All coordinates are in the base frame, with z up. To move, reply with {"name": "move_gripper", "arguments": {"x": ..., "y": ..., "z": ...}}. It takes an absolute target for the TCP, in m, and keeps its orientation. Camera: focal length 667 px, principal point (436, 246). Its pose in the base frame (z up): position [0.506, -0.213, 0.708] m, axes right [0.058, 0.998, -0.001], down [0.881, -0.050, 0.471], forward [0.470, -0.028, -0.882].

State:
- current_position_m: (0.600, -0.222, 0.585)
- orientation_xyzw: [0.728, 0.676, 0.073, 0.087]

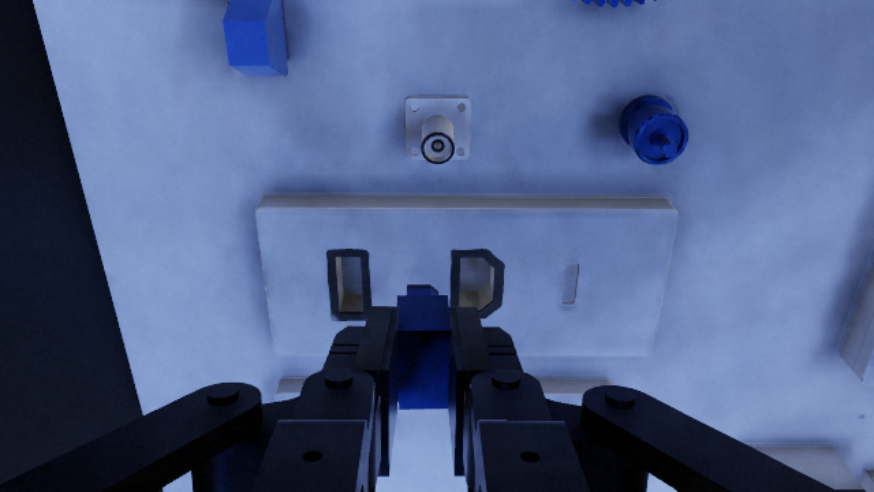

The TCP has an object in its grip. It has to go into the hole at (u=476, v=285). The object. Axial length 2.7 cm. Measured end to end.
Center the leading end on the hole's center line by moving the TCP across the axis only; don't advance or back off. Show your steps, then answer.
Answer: Now at (0.600, -0.222, 0.585)
Move by (0.005, 0.015, 0.000)
x: 0.600 + 0.005 = 0.605
y: -0.222 + 0.015 = -0.207
z: 0.585 + 0.000 = 0.585
Answer: {"name": "move_gripper", "arguments": {"x": 0.605, "y": -0.207, "z": 0.585}}
